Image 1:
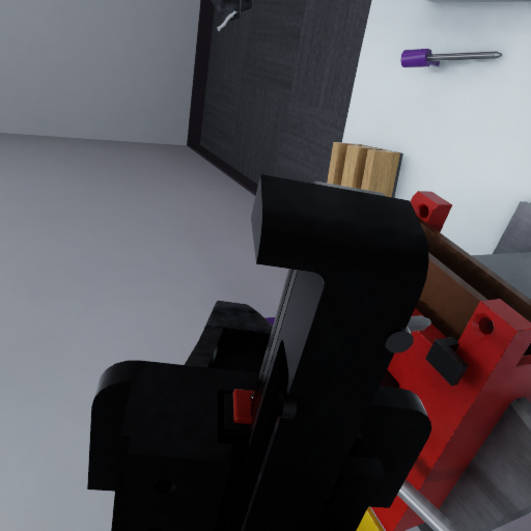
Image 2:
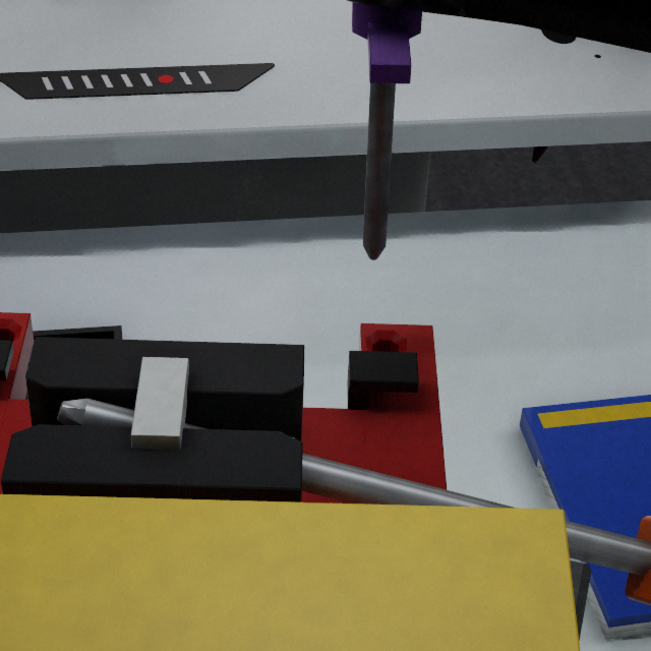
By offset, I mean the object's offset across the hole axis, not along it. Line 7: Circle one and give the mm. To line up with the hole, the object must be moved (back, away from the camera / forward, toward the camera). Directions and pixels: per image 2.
Forward, toward the camera, 1.6 mm
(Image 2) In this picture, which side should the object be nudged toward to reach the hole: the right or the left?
It should be nudged toward the right.
